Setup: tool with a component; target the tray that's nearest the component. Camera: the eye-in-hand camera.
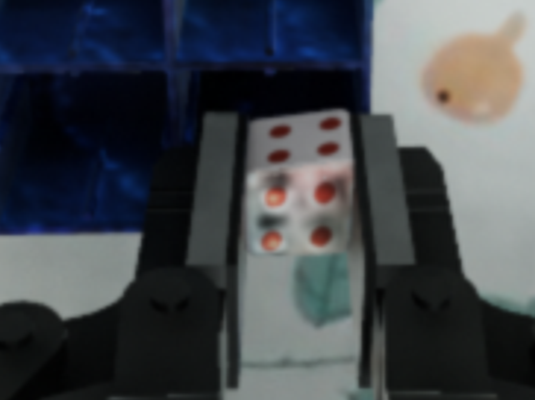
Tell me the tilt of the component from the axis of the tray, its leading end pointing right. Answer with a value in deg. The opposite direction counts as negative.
0

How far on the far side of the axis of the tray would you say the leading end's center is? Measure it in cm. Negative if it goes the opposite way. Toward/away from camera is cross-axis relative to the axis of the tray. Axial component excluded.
-0.1

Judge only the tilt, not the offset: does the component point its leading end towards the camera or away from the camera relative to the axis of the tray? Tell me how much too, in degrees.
1° towards

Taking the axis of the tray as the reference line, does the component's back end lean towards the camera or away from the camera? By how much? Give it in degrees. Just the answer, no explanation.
1° away

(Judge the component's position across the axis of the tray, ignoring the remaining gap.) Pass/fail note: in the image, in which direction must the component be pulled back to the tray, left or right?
Left

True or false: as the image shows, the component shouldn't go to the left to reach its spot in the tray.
False

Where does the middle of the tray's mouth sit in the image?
(271,150)

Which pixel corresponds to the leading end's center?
(298,152)

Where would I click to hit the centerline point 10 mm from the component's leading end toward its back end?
(299,188)

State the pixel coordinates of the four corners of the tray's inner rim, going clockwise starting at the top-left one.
(176,71), (363,68), (359,223), (182,227)

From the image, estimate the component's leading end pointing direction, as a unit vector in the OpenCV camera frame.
[-0.06, -0.42, 0.91]

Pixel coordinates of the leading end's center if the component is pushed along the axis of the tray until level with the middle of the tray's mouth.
(298,143)

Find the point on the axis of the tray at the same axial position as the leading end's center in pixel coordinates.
(270,158)

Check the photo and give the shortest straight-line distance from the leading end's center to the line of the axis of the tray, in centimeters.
0.4

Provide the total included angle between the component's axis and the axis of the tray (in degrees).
1
